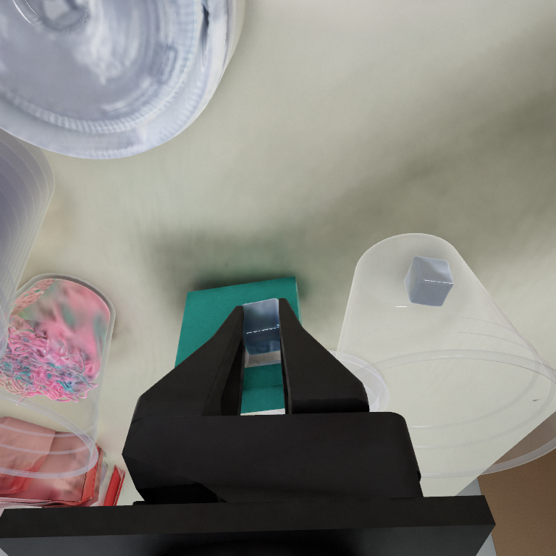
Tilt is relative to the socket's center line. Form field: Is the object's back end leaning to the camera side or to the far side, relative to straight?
The back end leans 5° to the camera side.

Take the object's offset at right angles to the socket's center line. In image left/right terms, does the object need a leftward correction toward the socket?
Yes

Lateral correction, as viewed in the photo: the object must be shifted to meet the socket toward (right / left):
Left

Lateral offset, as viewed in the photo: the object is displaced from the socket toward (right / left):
Right

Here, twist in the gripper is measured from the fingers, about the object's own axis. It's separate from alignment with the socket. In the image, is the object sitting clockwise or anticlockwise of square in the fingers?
anticlockwise

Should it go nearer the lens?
No

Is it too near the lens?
Yes
